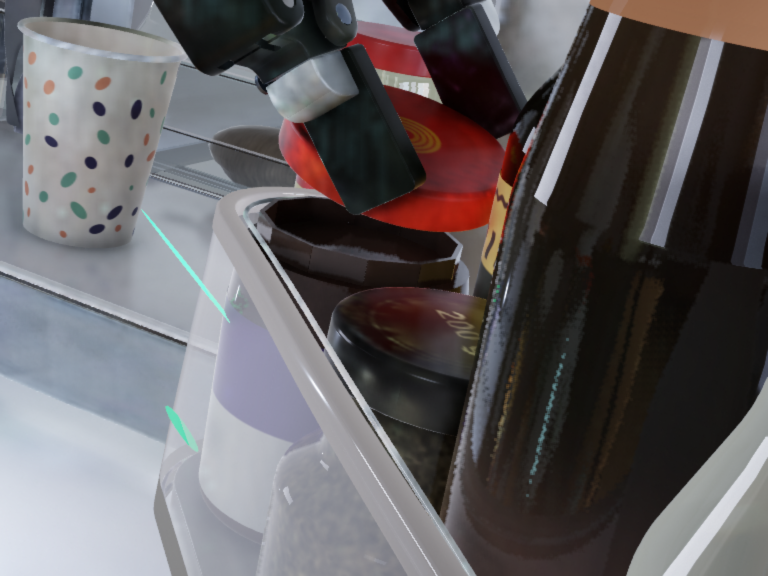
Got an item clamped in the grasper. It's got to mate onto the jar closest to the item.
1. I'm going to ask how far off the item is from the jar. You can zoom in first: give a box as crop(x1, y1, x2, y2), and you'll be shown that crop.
crop(160, 20, 630, 490)
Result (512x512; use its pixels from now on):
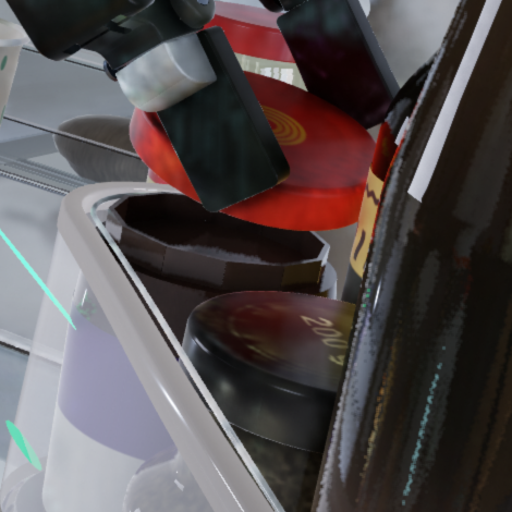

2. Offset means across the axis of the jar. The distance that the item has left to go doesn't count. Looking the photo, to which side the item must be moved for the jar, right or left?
Left

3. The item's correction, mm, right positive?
-4 mm
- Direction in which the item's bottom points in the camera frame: [-0.29, 0.81, 0.51]
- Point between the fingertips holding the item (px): (324, 178)
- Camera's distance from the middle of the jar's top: 35.3 cm
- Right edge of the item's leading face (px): (373, 200)
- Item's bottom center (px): (252, 161)

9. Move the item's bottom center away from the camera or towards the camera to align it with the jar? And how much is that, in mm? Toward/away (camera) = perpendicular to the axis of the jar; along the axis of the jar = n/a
1 mm away
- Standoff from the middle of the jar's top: 18 mm

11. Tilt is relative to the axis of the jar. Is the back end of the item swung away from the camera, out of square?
No

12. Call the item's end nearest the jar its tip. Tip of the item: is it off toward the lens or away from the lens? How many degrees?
Away from the lens, 13°
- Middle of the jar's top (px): (221, 225)
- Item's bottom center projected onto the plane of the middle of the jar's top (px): (237, 230)
